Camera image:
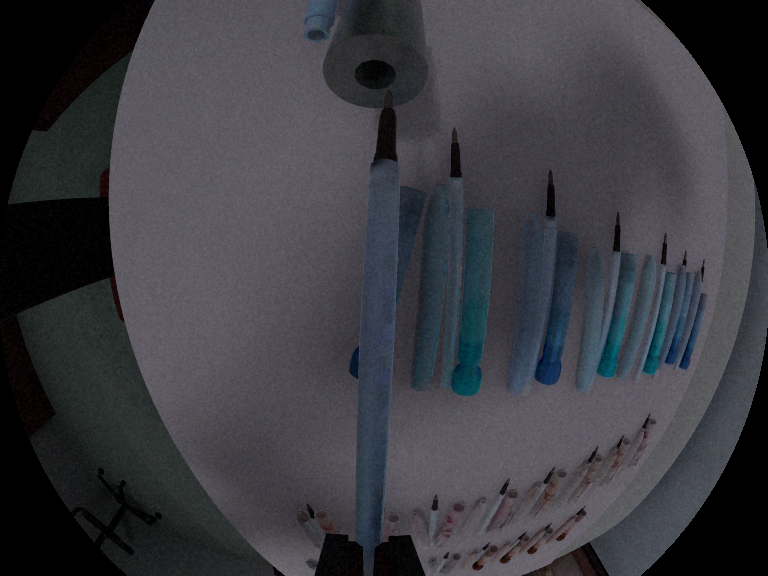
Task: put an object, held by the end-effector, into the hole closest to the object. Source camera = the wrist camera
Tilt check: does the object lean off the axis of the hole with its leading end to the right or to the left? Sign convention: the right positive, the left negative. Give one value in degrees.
0
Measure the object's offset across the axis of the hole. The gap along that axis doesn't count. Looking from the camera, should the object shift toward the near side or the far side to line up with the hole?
Near side
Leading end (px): [389, 90]
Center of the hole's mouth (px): [375, 75]
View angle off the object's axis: 42°
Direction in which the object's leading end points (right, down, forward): [0.05, -0.99, 0.10]
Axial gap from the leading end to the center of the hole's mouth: 3.1 mm
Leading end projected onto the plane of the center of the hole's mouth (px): [389, 82]
